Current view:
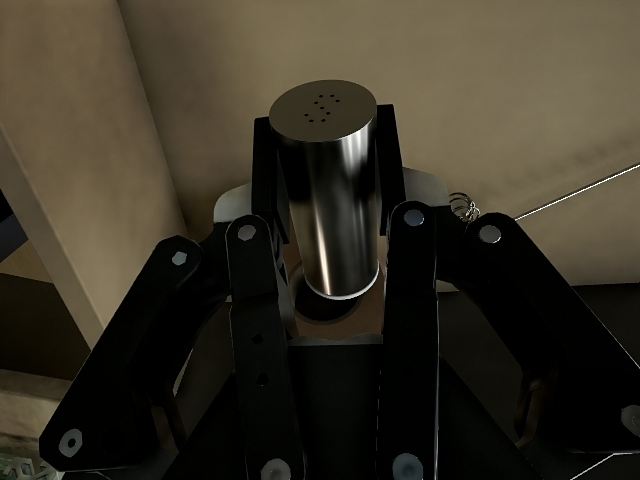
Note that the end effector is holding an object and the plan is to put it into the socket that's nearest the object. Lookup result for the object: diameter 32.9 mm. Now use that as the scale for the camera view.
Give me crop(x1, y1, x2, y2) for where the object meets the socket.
crop(190, 100, 500, 410)
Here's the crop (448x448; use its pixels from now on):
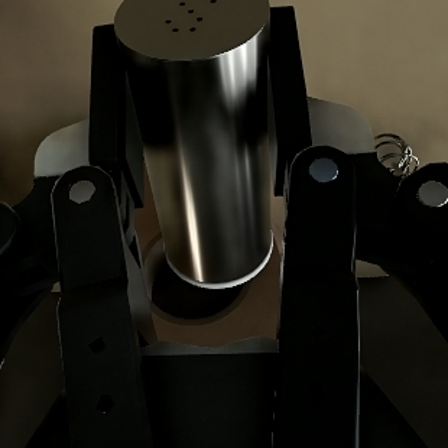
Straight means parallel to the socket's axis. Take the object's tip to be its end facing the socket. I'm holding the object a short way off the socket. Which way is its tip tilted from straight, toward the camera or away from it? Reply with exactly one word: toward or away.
toward
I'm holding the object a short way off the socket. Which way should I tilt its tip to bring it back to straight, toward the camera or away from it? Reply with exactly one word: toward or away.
away
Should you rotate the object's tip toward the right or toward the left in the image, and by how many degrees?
Toward the right, 2°
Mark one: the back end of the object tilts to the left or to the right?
right
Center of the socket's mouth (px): (194, 270)
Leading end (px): (218, 242)
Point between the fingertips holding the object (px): (197, 38)
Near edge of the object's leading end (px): (228, 288)
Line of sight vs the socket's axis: 28°
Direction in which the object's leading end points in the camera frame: [0.11, 0.64, 0.76]
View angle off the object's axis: 36°
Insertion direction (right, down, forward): [0.12, 0.54, 0.83]
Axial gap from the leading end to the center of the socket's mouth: 16.2 mm
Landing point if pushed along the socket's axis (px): (222, 267)
